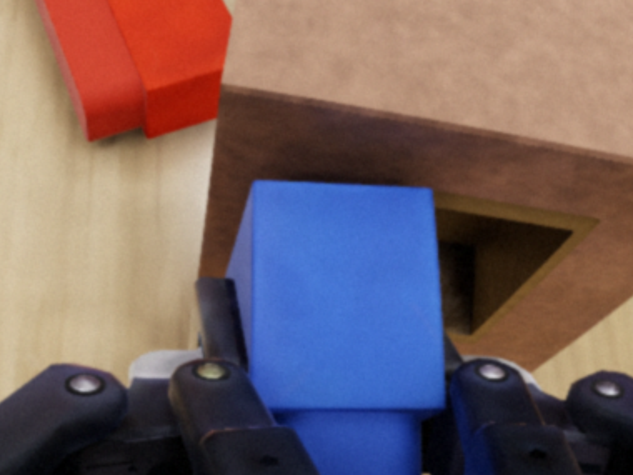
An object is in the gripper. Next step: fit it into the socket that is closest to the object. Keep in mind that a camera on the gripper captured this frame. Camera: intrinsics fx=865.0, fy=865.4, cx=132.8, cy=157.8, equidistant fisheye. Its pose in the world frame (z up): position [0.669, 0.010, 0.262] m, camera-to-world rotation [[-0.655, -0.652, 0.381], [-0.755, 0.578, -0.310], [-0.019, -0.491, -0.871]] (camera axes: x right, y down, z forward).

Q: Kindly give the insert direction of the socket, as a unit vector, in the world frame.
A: [0.61, -0.79, 0.00]
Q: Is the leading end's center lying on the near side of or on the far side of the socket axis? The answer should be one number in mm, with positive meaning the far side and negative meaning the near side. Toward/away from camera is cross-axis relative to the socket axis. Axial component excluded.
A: -22.2
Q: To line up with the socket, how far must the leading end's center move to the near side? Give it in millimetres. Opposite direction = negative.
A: -22.2
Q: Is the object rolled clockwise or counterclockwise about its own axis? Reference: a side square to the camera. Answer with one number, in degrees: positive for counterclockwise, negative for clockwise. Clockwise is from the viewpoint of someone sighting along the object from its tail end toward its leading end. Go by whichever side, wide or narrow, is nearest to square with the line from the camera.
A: -11
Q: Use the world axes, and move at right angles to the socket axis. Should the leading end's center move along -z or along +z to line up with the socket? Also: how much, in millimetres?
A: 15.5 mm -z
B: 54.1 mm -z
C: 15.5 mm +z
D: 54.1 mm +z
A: A
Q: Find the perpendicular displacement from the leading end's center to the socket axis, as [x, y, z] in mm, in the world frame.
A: [-26.9, -20.5, -15.5]
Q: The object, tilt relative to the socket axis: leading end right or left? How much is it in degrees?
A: left, 7°
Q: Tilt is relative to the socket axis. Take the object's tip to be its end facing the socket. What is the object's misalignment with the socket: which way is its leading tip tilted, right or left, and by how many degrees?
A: Left, 7 degrees
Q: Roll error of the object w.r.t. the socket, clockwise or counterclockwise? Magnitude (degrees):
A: clockwise, 1°
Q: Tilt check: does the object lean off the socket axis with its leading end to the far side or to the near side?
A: near side
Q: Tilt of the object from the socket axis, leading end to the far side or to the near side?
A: near side
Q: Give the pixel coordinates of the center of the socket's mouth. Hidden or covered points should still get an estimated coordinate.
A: [449, 280]
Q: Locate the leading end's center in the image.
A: [311, 247]
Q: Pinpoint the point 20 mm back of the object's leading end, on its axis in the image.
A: [313, 344]
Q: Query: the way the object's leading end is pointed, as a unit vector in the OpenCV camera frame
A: [0.06, -0.90, 0.43]
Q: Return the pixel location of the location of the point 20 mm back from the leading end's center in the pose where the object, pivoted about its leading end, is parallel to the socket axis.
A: [299, 341]
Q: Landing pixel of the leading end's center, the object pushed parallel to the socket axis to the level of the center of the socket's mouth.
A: [314, 226]
